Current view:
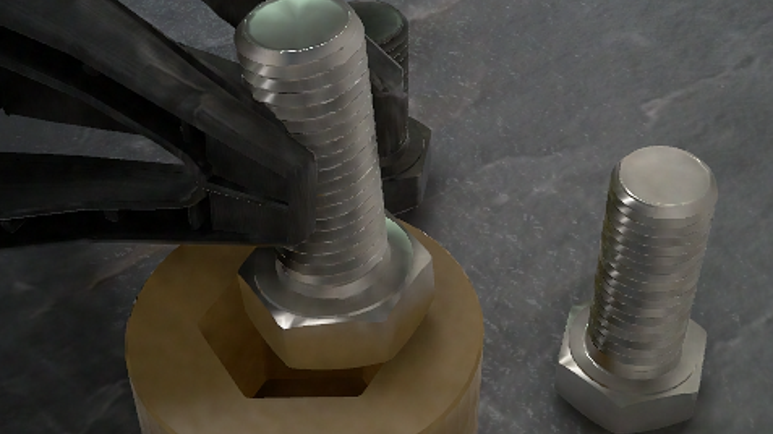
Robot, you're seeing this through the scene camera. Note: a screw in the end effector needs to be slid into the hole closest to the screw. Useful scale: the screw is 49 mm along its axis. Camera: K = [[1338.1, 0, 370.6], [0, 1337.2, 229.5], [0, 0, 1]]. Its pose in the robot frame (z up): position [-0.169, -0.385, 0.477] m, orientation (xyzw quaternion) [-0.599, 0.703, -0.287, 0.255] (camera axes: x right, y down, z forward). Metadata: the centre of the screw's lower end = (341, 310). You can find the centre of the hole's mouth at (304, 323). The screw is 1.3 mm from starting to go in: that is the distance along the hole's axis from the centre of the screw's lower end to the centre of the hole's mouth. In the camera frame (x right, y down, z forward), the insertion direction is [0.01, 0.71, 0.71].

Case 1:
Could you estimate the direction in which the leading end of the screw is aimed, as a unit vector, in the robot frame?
[-0.07, -0.07, -1.00]

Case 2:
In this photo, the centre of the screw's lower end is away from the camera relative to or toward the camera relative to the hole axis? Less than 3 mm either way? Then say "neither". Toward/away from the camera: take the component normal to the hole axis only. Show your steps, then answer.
Leading end at (341, 310), hole at (304, 323)
Gap along the axis ≈ 1.3 mm
Pushed straight in, it lands at (341, 316)
Its miss has a component of 4.5 px away from the camera
Scale that way ≈ 5.18 px/mm
Offset = 4.5 / 5.18 = 0.9 mm
So: neither

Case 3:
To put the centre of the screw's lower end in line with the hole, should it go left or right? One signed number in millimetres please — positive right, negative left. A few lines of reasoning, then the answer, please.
Leading end at (341, 310), hole at (304, 323)
Gap along the axis ≈ 1.3 mm
Pushed straight in, it lands at (341, 316)
Its miss has a component of 37.2 px right
Scale that way ≈ 6.9 px/mm
Offset = 37.2 / 6.9 = 5.4 mm
So: -5.4

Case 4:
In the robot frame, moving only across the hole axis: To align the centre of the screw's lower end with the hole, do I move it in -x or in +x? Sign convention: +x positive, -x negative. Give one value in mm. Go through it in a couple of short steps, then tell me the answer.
Move right ≈ -5.4 mm, along [-0.08, -1.00, 0.00]
Move away from the camera ≈ -0.9 mm, along [1.00, -0.08, 0.00]
x: -5.4 × -0.08 + -0.9 × 1.0 = -0.5 mm
So: -0.5

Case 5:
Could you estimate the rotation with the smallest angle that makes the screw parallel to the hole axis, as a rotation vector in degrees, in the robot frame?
[4, -4, 0]

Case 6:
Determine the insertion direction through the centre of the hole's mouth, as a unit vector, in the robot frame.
[0.00, 0.00, -1.00]

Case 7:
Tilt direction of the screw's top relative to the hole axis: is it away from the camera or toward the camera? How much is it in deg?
4 degrees away

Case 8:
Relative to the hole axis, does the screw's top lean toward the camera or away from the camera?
away

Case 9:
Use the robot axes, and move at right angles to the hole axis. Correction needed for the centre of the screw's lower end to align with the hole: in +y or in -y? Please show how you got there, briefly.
Move right ≈ -5.4 mm, along [-0.08, -1.00, 0.00]
Move away from the camera ≈ -0.9 mm, along [1.00, -0.08, 0.00]
y: -5.4 × -1.0 + -0.9 × -0.08 = 5.5 mm
So: +y

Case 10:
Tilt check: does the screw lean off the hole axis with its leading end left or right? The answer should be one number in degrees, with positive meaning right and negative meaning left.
+4

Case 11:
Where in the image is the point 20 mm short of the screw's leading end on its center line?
(325, 205)

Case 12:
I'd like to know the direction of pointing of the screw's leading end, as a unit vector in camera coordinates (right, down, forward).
[0.09, 0.75, 0.66]

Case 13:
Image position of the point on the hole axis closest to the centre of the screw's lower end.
(304, 316)

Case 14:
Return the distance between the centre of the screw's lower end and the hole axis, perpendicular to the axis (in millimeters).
5.5
